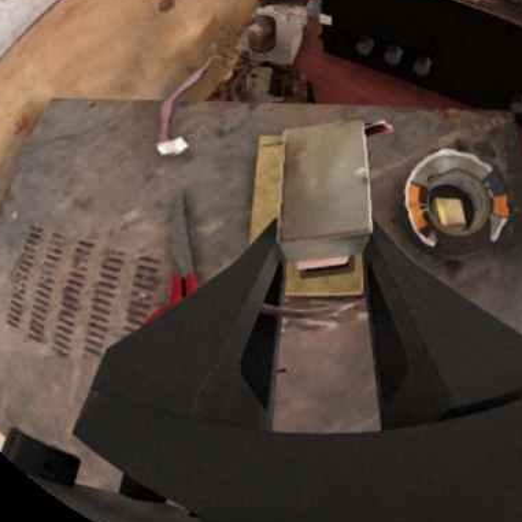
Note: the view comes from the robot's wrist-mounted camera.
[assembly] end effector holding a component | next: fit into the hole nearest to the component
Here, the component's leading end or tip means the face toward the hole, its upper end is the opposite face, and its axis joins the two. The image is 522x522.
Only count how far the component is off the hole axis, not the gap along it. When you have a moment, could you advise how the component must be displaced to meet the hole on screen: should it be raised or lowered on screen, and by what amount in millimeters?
Raised, 3 mm
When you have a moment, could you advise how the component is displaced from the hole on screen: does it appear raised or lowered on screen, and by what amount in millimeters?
Lowered, 3 mm
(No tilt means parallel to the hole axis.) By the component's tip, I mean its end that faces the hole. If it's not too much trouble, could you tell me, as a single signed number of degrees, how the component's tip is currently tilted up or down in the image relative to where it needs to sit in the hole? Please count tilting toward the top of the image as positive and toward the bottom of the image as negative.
-2°
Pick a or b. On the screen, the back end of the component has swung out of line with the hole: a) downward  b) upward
b
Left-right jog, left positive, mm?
-2 mm
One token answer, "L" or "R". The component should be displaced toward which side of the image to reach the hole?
R
